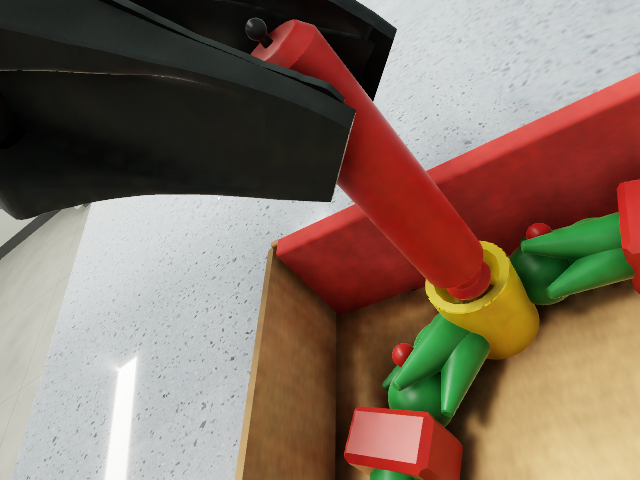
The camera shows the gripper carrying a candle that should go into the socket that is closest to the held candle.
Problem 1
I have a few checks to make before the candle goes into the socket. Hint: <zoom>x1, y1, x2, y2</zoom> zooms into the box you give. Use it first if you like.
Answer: <zoom>340, 170, 550, 380</zoom>
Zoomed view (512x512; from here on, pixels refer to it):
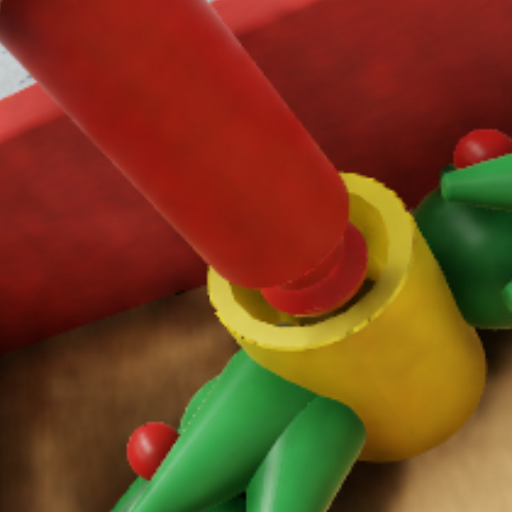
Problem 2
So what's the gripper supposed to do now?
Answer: Swing the candle's top 4° right, pivoting on its leading end. Move the candle 5 mm away from the camera. Then slide it straight in.
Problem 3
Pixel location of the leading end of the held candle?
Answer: (318, 273)
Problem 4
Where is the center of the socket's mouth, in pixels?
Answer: (305, 256)
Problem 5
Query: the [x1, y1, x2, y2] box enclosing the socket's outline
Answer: [228, 189, 388, 327]
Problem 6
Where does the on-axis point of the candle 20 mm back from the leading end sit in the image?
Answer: (229, 168)
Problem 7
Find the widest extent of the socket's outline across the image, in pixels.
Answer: 167
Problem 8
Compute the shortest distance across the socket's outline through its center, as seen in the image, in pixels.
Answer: 127
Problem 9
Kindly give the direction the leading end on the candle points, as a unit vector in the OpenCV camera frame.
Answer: [0.62, 0.57, 0.55]
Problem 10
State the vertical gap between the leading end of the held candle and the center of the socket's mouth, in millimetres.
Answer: 2
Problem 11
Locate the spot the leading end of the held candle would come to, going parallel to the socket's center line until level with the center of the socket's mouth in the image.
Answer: (326, 285)
